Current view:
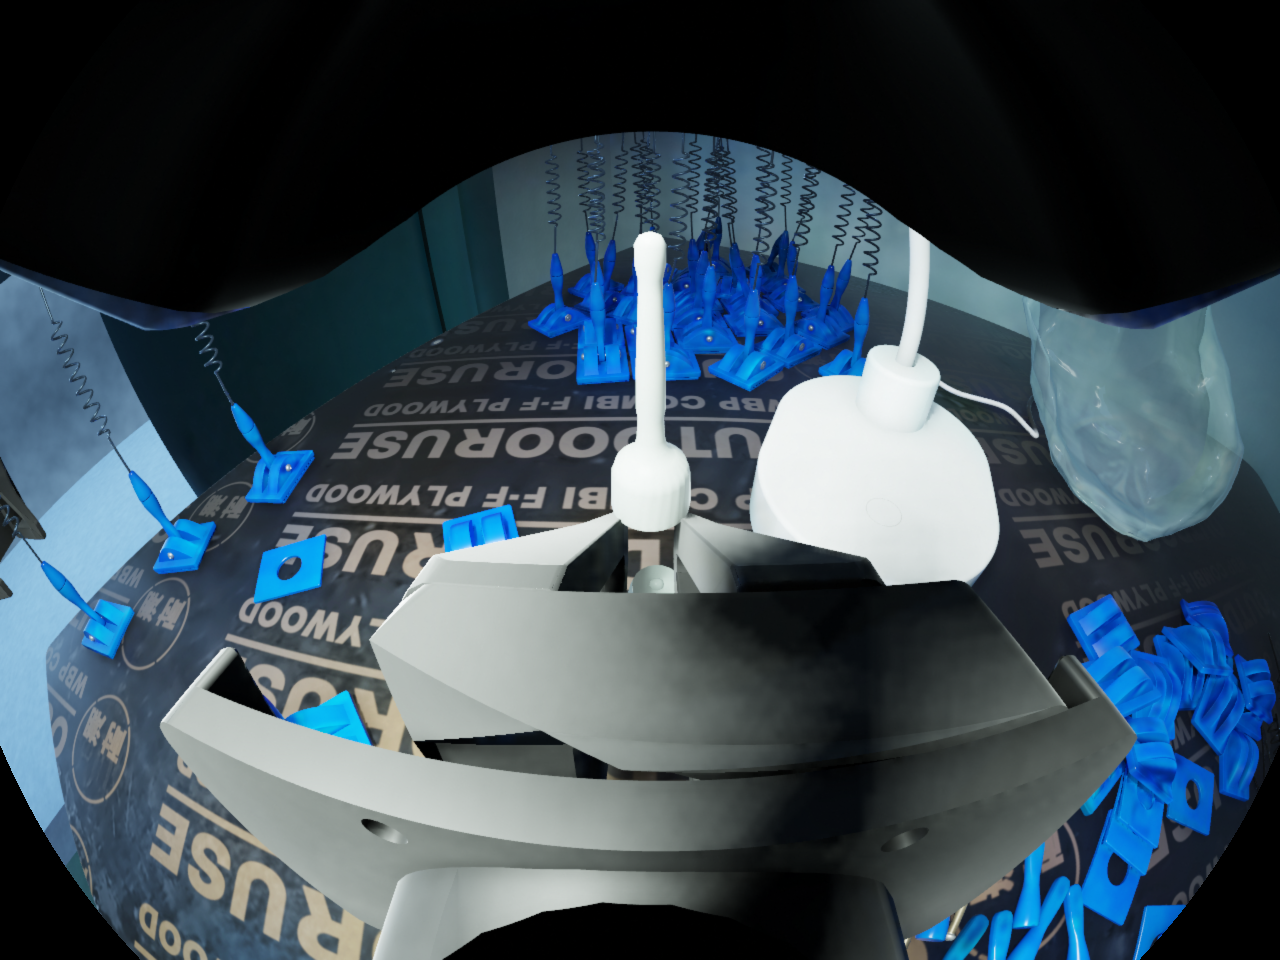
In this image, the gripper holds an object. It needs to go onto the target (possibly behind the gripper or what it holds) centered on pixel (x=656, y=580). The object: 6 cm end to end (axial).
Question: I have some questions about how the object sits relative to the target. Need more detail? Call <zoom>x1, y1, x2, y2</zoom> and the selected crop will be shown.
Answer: <zoom>550, 390, 800, 640</zoom>
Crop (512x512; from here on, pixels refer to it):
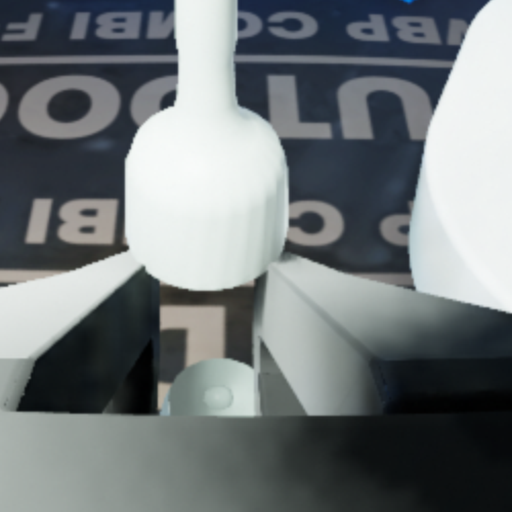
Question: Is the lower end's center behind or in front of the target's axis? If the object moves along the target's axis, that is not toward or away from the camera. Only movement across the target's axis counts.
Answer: Behind
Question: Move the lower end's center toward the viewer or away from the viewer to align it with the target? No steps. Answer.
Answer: Toward
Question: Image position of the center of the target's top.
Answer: [218, 391]
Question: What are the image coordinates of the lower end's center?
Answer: [206, 231]
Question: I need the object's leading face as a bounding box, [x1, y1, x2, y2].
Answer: [125, 177, 287, 292]
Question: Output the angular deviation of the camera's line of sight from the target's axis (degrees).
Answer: 35
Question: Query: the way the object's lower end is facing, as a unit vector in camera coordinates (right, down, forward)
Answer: [0.01, 0.74, 0.68]
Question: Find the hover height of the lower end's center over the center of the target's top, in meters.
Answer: 0.0280
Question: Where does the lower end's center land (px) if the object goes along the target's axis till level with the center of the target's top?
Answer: [206, 378]
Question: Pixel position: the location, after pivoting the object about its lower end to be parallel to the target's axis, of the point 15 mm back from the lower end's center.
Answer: [206, 127]
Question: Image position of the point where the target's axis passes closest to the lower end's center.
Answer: [221, 244]
